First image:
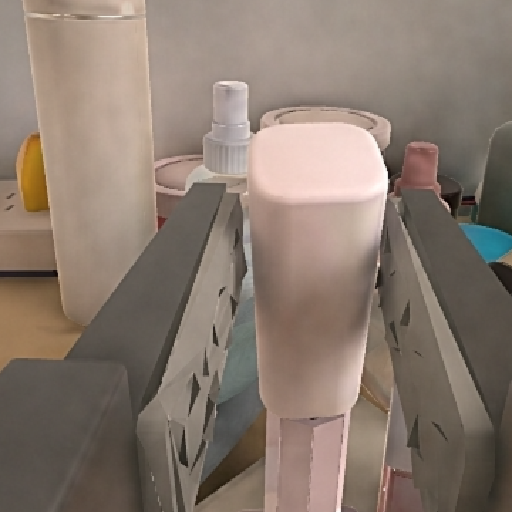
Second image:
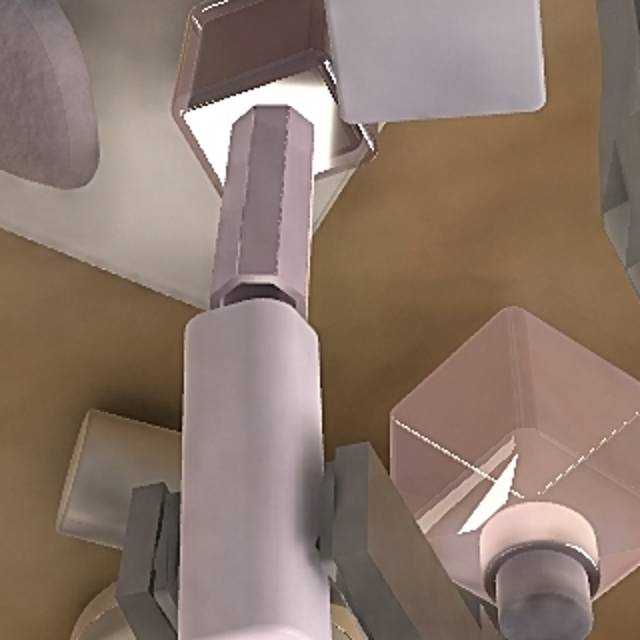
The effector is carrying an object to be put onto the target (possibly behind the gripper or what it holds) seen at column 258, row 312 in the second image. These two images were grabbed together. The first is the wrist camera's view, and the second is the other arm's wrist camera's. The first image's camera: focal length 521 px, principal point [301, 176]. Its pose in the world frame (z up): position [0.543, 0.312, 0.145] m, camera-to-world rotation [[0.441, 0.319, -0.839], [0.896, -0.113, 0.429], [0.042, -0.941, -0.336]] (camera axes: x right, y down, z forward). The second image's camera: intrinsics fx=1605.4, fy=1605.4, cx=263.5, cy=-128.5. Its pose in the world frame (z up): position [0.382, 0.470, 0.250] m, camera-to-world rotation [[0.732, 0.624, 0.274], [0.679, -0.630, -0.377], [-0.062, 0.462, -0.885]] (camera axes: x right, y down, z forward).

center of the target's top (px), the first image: [310, 393]
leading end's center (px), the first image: [307, 372]
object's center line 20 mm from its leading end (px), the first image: [310, 290]
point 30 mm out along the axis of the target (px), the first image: [319, 232]
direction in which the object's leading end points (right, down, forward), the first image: [-0.01, 0.81, 0.59]
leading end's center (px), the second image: [251, 333]
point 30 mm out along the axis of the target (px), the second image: [242, 484]
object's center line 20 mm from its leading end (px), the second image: [253, 472]
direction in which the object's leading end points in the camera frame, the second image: [-0.02, -0.68, 0.73]
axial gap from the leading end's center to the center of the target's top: 4.1 mm
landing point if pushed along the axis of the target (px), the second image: [254, 311]
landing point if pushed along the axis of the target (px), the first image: [306, 392]
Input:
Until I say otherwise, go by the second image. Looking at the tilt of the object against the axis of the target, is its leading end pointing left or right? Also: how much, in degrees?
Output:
left, 5 degrees
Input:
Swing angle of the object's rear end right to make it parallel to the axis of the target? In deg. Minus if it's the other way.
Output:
-5
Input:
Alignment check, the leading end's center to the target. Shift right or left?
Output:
right
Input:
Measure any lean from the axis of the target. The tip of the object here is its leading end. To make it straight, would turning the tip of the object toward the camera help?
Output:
No
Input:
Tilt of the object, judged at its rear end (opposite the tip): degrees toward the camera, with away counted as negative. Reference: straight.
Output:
-15°
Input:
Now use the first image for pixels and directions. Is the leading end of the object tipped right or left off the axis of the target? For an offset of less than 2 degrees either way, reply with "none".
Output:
none
